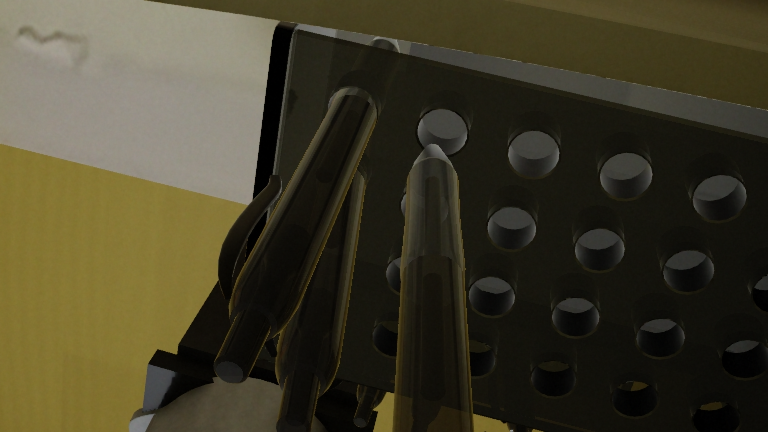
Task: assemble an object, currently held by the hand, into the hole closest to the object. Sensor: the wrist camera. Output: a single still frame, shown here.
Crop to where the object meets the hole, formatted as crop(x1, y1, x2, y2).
crop(380, 100, 510, 230)
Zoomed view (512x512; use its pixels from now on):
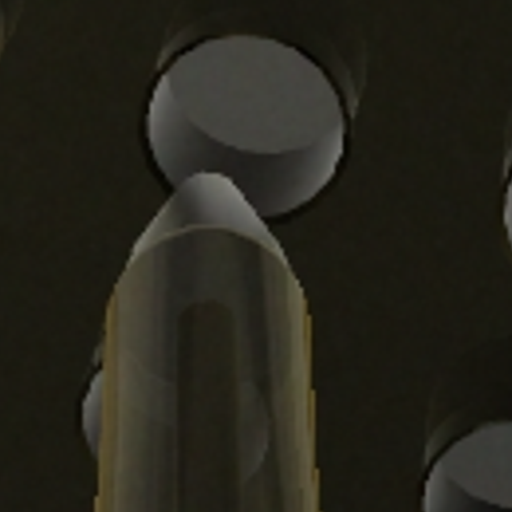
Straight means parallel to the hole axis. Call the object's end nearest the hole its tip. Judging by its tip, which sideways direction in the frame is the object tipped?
Left
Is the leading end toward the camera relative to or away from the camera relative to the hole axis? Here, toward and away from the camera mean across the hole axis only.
away
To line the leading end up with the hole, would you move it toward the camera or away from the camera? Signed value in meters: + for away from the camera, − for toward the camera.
-0.0041
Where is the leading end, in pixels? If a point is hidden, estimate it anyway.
[207, 196]
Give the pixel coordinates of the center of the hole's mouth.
[245, 130]
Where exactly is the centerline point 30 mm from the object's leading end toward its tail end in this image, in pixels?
[207, 442]
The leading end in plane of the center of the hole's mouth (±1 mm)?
yes
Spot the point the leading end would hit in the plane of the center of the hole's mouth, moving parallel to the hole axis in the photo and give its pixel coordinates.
[208, 191]
